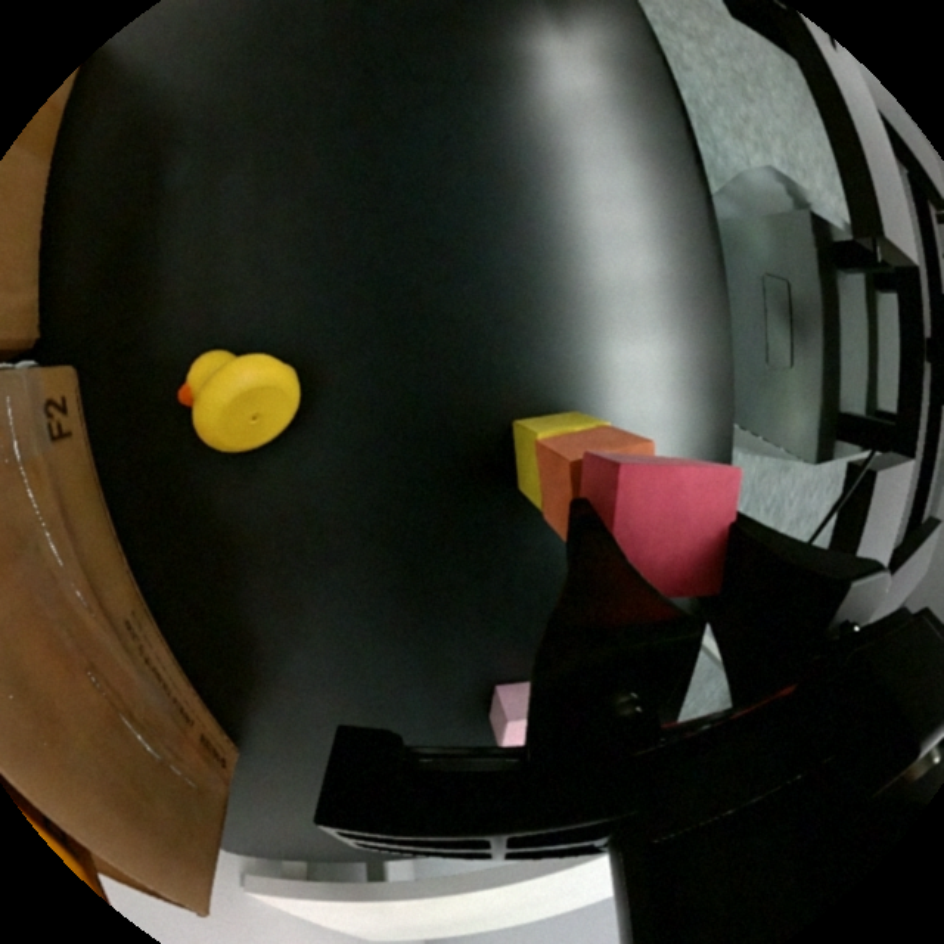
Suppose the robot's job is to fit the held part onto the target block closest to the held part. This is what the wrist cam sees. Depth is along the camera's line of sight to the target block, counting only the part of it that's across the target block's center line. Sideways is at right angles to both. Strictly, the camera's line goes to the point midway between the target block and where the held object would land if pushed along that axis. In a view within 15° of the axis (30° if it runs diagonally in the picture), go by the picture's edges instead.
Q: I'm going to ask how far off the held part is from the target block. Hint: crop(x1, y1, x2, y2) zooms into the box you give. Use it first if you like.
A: crop(530, 410, 740, 620)
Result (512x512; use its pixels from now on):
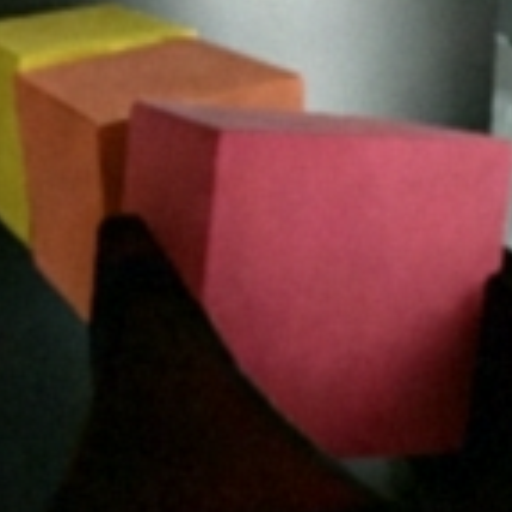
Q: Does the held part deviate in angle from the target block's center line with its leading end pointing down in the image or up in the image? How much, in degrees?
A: down, 1 deg
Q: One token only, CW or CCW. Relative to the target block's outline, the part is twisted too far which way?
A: CW
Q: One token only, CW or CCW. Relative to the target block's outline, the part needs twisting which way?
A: CCW
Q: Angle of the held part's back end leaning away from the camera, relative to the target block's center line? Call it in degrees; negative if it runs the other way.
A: -15
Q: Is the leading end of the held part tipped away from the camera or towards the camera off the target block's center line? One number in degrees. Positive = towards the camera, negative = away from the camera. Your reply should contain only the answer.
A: -15
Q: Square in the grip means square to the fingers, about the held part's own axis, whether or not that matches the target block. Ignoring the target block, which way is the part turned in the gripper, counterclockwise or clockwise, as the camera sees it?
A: It's turned clockwise in the gripper.
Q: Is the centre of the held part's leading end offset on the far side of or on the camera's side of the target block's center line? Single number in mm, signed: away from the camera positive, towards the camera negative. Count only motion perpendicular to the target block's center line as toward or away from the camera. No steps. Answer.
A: 0.5
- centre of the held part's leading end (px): (243, 235)
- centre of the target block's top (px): (213, 216)
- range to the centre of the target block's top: 13.8 cm
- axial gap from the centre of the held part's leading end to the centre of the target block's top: 7.4 mm
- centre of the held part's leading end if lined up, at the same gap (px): (240, 234)
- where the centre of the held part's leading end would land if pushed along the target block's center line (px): (216, 217)
